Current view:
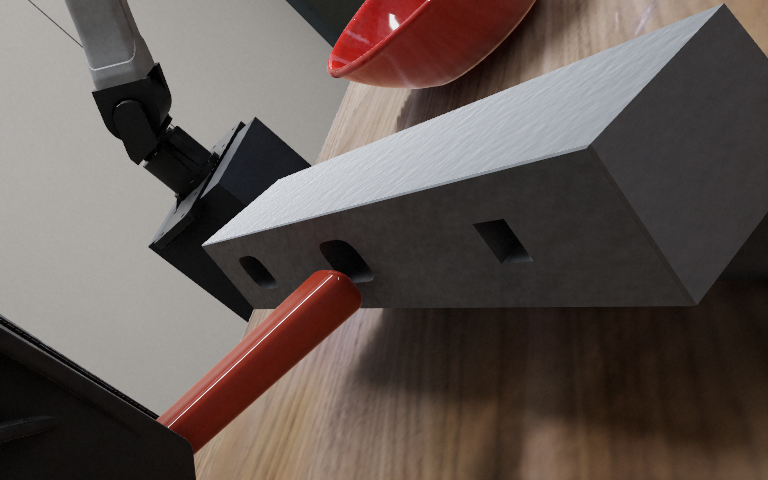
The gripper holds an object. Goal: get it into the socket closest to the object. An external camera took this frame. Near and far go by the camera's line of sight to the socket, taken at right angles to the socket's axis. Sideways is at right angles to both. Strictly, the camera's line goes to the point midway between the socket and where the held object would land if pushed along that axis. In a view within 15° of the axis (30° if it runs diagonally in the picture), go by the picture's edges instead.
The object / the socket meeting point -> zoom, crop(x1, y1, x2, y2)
crop(150, 180, 440, 470)
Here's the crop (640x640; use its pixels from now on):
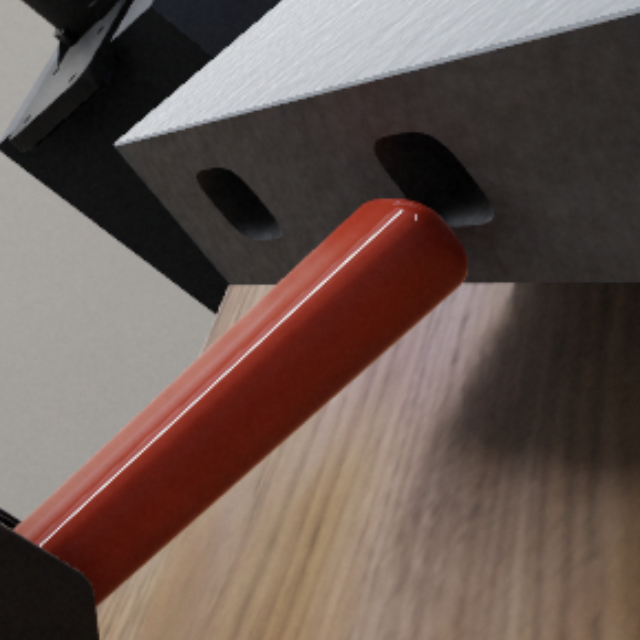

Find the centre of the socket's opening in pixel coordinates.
(432, 180)

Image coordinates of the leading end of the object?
(431, 225)

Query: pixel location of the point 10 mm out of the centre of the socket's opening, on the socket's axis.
(376, 233)

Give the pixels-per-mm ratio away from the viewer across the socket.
2.9

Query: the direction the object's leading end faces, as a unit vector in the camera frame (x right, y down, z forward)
[0.69, -0.64, 0.33]

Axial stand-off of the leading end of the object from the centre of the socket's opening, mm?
4 mm

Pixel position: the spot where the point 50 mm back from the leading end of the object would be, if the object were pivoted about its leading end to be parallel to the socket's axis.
(131, 515)

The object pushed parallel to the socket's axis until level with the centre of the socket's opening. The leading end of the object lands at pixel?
(452, 205)

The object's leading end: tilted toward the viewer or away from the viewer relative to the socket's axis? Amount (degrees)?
toward, 5°

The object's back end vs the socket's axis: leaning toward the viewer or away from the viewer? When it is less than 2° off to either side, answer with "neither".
away
